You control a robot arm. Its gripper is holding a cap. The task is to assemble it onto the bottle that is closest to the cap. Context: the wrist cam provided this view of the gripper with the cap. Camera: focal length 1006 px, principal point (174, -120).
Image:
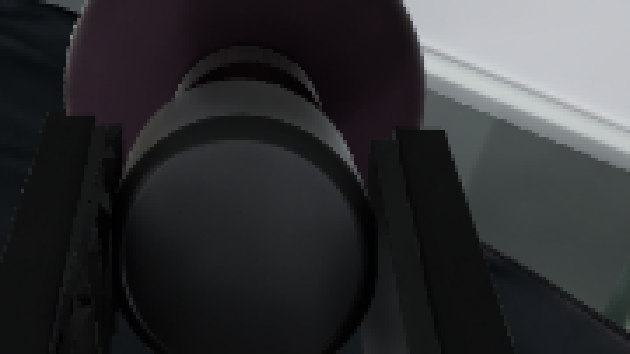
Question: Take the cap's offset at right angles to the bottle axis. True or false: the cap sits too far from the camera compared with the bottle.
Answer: True

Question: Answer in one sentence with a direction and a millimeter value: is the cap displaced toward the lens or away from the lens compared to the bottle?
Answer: It is displaced 2 mm away from the lens.

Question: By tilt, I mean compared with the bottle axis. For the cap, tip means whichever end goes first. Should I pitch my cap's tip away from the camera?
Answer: No.

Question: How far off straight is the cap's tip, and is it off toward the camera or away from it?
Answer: 4°, away from the camera

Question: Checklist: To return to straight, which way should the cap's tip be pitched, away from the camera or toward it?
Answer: The tip should be pitched 4° toward the camera.

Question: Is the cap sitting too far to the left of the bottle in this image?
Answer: Yes

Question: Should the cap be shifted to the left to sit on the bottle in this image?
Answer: No
